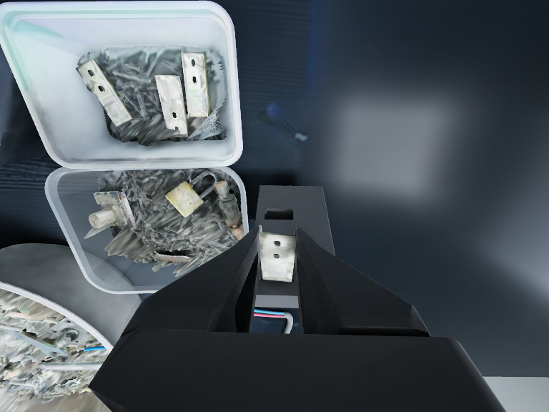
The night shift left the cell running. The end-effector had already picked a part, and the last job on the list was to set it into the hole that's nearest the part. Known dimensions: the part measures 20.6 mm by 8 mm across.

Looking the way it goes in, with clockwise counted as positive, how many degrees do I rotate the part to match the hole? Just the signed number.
-4
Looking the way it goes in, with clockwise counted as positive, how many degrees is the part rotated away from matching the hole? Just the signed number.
+4
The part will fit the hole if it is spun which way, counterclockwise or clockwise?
counterclockwise
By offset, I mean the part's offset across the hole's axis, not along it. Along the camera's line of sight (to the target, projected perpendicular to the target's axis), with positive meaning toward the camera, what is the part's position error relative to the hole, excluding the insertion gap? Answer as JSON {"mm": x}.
{"mm": 4.6}
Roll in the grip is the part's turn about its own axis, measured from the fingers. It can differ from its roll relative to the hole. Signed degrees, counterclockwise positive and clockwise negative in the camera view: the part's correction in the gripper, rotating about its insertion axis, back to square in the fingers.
4°
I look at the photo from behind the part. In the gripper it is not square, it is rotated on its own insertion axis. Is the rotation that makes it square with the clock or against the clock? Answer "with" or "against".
against
